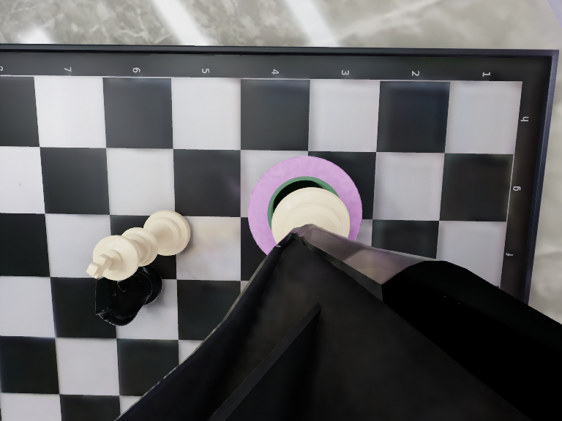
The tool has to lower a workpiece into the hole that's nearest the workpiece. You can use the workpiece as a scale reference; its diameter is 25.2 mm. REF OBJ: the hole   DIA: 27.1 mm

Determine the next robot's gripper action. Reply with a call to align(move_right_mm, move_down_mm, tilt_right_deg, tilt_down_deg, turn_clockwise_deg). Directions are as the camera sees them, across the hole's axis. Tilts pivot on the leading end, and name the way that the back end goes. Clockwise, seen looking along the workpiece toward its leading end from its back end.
align(-0.2, -0.3, -2, -10, 0)
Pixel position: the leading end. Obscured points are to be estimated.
(309, 223)
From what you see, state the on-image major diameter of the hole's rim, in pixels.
68 px
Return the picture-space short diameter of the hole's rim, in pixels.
67 px
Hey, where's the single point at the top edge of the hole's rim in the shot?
(305, 180)
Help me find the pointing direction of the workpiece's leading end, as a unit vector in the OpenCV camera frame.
[-0.01, -0.30, 0.96]
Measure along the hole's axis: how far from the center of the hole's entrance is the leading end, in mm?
Can't tell exactly when looking along the axis: roughly 16 to 29 mm. A side view would settle it.
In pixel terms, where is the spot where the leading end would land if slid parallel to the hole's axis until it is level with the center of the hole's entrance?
(305, 214)
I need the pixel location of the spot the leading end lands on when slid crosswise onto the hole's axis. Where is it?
(309, 222)
